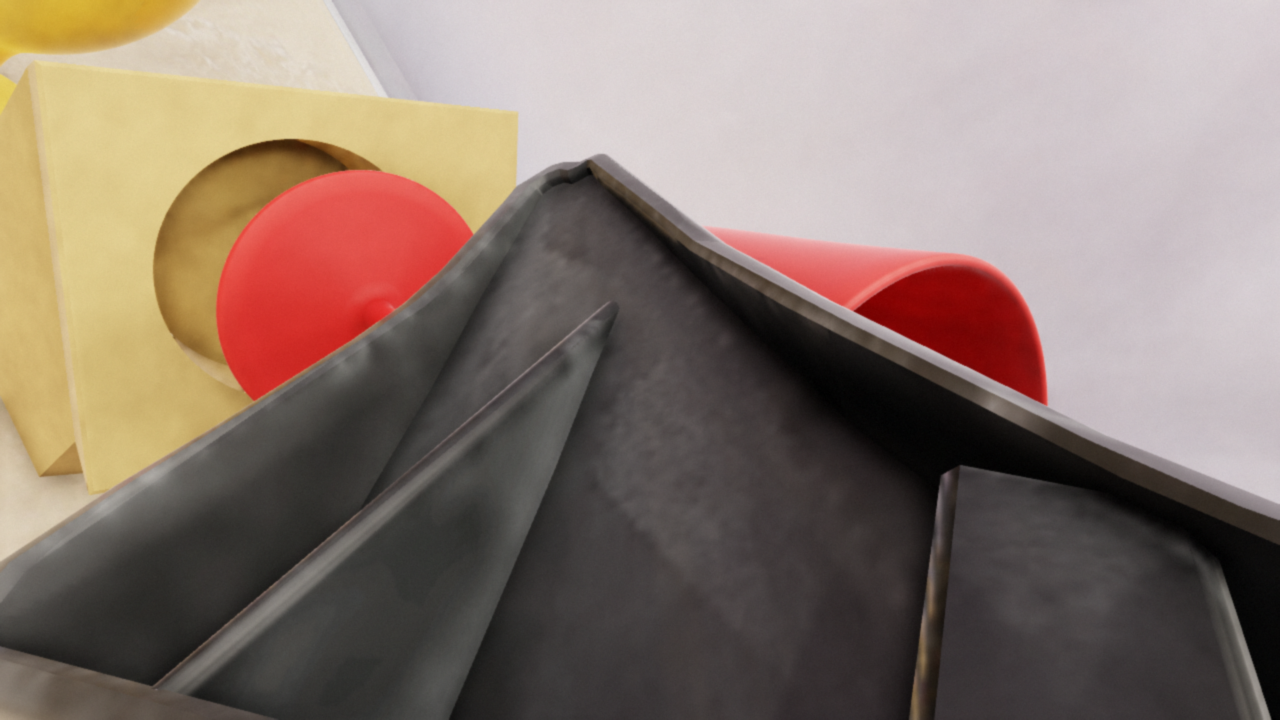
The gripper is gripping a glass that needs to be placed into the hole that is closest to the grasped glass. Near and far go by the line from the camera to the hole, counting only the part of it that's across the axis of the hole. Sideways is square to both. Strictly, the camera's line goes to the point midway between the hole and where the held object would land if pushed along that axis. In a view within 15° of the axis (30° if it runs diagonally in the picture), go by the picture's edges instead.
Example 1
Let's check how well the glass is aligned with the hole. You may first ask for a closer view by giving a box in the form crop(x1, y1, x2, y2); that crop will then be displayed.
crop(0, 0, 580, 580)
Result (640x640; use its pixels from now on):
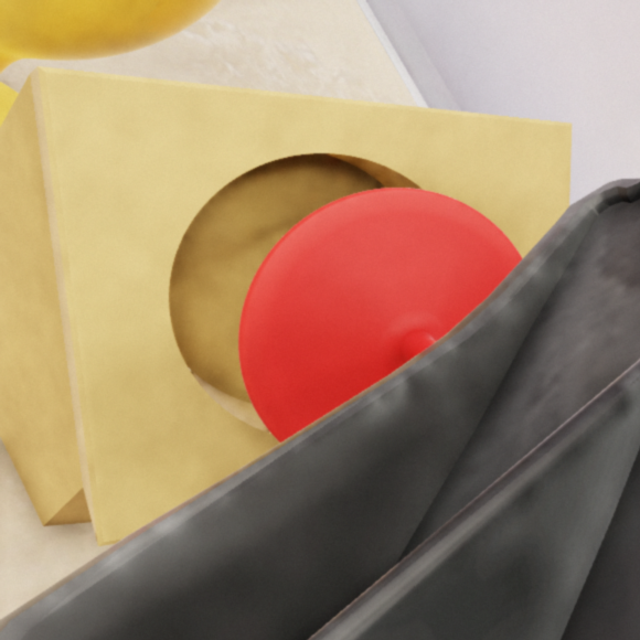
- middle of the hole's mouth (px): [338, 303]
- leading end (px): [402, 340]
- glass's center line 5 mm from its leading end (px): [410, 344]
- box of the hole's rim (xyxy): [169, 153, 475, 441]
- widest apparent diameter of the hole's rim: 306 px
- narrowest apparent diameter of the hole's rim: 287 px
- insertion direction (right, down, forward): [-0.63, -0.25, 0.74]
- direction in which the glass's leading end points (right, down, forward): [-0.64, -0.26, 0.72]
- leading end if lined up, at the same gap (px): [369, 320]
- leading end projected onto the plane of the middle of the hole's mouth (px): [370, 322]
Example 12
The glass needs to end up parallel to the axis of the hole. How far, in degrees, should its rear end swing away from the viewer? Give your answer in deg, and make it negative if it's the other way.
-1
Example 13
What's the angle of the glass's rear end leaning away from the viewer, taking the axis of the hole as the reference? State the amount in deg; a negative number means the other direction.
1
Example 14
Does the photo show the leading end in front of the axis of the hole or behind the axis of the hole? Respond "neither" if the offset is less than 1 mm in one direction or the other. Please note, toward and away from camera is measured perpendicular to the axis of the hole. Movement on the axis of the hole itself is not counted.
behind
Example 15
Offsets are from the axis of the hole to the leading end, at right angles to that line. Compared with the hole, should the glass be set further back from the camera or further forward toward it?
Further forward
